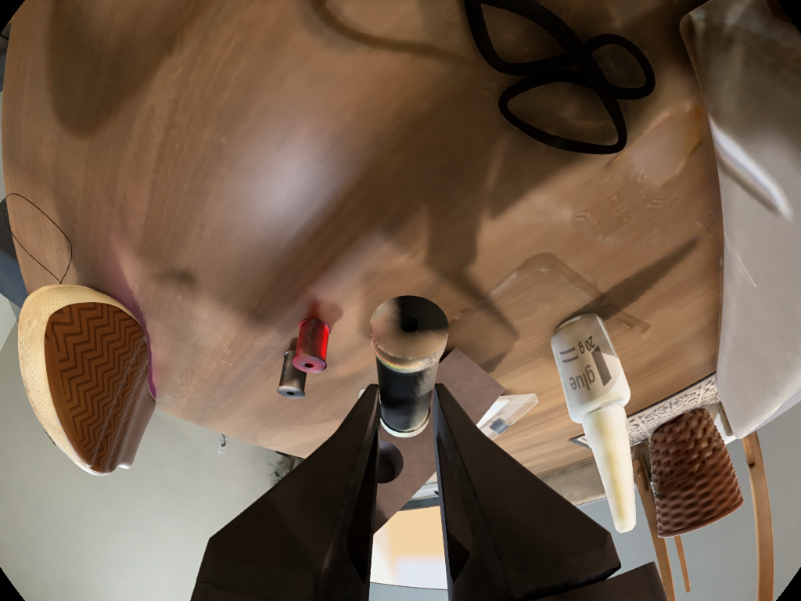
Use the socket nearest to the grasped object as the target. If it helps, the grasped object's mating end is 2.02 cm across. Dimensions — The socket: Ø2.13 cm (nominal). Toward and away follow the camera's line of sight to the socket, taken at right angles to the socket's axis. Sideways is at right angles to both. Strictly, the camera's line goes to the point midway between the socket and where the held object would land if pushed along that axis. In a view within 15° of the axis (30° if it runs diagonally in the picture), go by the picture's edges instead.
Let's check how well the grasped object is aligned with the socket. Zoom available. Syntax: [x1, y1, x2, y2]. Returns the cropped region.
[300, 300, 520, 520]
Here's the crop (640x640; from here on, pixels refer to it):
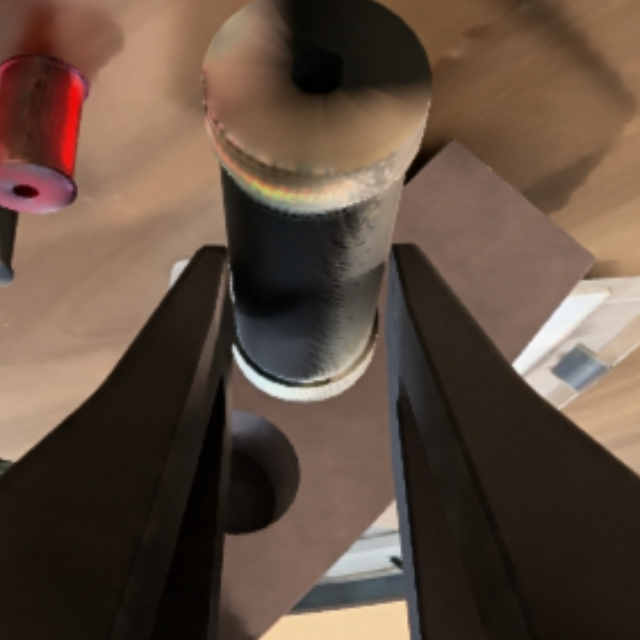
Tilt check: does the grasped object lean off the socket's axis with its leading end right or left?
Right
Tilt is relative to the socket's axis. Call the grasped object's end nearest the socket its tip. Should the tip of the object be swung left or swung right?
It should be swung left.
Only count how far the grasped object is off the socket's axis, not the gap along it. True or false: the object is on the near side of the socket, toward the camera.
False
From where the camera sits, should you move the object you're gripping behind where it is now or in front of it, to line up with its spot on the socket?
In front
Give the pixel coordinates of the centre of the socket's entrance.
[234, 471]
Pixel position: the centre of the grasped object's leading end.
[303, 336]
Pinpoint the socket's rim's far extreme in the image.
[264, 418]
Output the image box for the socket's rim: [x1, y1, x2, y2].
[168, 410, 299, 534]
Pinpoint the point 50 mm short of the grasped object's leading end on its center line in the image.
[313, 145]
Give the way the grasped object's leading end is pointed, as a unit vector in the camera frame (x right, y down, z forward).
[-0.01, 0.66, 0.75]
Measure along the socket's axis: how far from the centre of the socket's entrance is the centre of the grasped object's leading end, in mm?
Hard to tell when looking along the axis: roughly 15 to 32 mm. A look from the side would help.
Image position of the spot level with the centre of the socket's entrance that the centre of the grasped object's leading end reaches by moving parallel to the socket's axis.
[272, 395]
